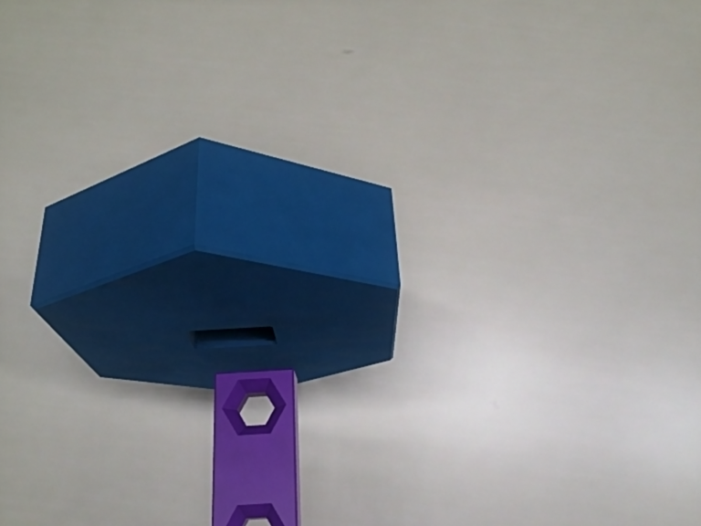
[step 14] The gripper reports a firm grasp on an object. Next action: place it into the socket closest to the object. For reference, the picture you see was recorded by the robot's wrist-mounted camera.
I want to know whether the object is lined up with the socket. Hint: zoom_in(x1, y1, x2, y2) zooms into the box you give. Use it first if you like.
zoom_in(80, 166, 440, 526)
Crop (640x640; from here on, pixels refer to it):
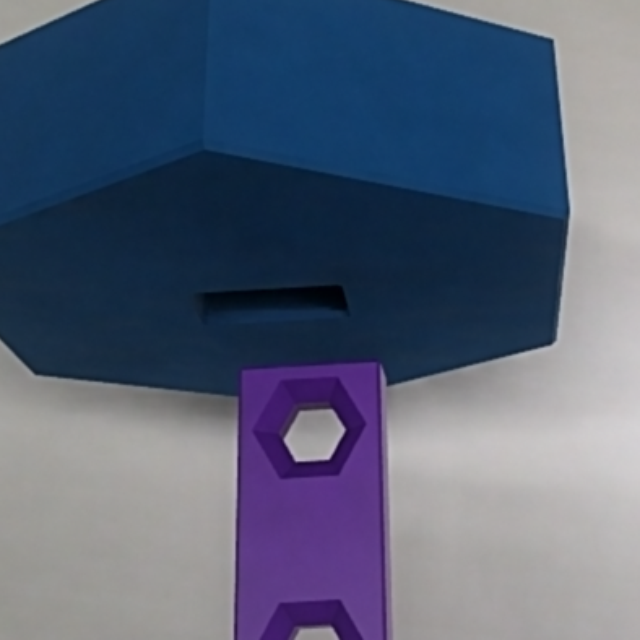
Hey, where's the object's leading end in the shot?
(314, 371)
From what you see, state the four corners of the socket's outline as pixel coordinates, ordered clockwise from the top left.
(185, 293), (341, 284), (350, 316), (203, 325)
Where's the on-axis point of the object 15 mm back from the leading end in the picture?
(314, 549)
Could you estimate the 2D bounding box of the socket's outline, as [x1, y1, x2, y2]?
[185, 284, 350, 325]
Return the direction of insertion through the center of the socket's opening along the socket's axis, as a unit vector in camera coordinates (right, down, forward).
[-0.06, -0.89, 0.46]
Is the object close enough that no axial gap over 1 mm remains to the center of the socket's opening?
no
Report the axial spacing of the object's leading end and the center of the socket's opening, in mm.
8.8
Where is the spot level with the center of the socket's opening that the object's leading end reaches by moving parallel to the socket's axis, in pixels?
(314, 278)
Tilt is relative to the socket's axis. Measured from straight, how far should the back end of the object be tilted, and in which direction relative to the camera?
3°, toward the camera
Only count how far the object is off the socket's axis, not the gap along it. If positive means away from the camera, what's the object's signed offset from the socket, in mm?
-6.5 mm
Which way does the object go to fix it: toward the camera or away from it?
Away from the camera, 6.5 mm.
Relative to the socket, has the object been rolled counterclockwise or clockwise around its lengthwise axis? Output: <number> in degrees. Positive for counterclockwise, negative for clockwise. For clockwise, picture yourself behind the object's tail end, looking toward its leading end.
+1
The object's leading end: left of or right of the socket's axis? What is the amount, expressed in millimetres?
3.9 mm right
